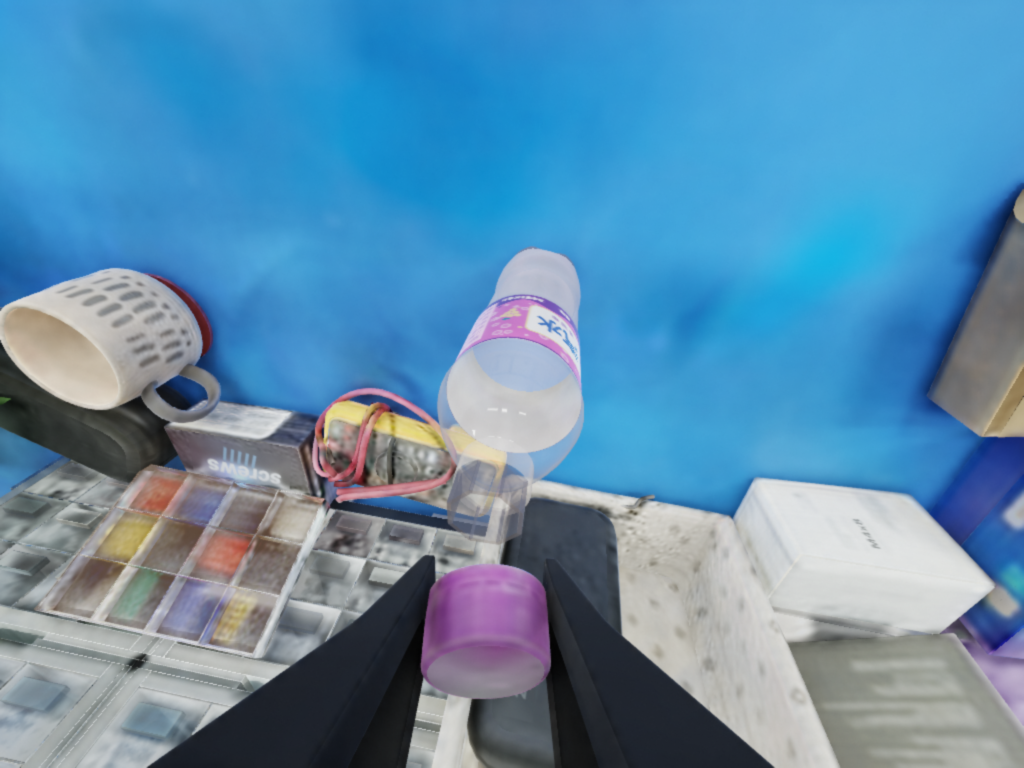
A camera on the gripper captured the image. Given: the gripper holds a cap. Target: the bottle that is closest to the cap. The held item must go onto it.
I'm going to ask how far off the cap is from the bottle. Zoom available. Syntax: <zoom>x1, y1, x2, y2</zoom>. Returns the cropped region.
<zoom>350, 380, 660, 690</zoom>
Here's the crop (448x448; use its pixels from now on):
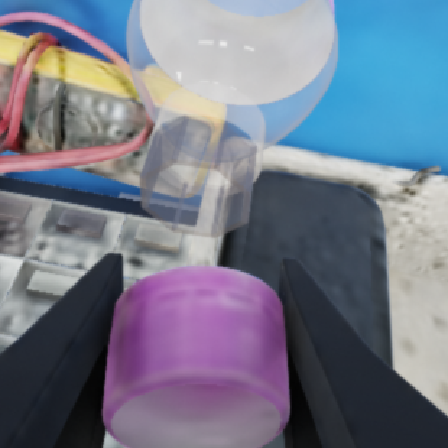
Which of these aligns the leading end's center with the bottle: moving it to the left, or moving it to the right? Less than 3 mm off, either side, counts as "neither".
Left
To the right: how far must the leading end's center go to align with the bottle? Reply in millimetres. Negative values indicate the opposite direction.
-5.4
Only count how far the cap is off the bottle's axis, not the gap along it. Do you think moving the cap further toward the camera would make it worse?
No
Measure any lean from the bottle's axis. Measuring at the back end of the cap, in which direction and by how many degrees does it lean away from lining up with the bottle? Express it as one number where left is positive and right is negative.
-10°
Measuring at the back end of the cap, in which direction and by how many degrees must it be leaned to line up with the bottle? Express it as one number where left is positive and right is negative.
+10°
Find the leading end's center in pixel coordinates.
(198, 314)
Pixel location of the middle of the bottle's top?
(194, 200)
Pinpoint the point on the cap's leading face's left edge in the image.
(113, 310)
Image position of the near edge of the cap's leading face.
(210, 264)
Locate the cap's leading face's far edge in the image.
(188, 357)
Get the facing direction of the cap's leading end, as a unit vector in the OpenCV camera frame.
[-0.03, -0.54, 0.84]
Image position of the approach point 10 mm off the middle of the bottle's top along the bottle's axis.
(184, 242)
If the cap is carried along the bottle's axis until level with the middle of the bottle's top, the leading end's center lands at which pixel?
(218, 212)
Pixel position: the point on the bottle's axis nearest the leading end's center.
(170, 301)
